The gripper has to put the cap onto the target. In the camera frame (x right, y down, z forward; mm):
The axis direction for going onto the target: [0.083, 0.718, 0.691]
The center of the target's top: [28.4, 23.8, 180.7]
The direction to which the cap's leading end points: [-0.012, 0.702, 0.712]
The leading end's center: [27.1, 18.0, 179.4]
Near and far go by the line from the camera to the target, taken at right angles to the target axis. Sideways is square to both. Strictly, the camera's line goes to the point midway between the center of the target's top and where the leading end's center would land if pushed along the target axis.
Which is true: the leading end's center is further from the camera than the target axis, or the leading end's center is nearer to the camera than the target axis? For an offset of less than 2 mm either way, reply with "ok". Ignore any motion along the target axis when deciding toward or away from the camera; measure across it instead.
further
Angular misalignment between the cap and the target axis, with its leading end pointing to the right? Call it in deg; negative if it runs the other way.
-5.6
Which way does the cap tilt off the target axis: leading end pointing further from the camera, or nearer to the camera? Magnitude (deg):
further, 0.8 deg
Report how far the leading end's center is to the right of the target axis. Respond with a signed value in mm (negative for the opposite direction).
-1.3
